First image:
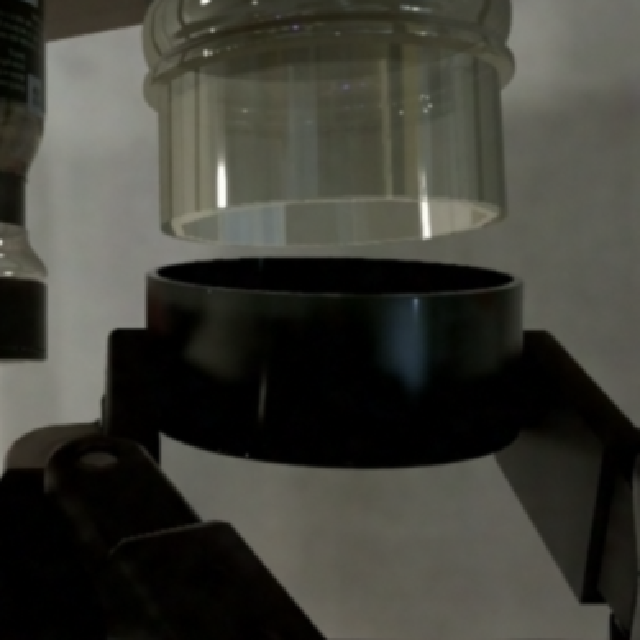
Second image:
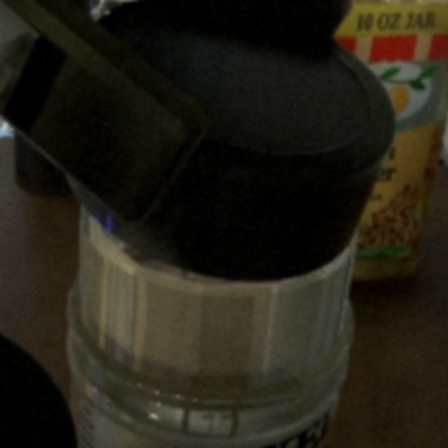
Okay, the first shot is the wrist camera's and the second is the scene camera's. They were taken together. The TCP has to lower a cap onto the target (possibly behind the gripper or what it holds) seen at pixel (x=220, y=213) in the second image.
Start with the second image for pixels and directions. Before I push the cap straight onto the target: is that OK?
Not yet. Swing the cap's rear end 10 degrees left and 6 degrees to the far side, pivoting on its leading end. Move the cap 1.9 mm right. Then push it straight on.
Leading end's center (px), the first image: (329, 272)
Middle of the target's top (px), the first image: (329, 225)
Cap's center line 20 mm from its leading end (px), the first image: (327, 406)
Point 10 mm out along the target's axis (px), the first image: (331, 292)
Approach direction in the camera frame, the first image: [-0.01, -0.99, 0.13]
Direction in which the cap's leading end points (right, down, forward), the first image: [0.00, -1.00, -0.08]
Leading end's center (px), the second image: (213, 177)
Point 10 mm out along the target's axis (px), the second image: (224, 165)
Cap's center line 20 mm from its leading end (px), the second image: (242, 85)
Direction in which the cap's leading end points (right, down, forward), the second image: [-0.27, 0.76, 0.60]
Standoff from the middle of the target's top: 7.3 mm
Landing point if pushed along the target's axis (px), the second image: (210, 211)
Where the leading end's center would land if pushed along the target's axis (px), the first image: (327, 224)
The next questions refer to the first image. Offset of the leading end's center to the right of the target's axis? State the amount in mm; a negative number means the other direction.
-0.3
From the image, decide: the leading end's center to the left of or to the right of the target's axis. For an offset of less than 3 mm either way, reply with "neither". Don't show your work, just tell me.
neither
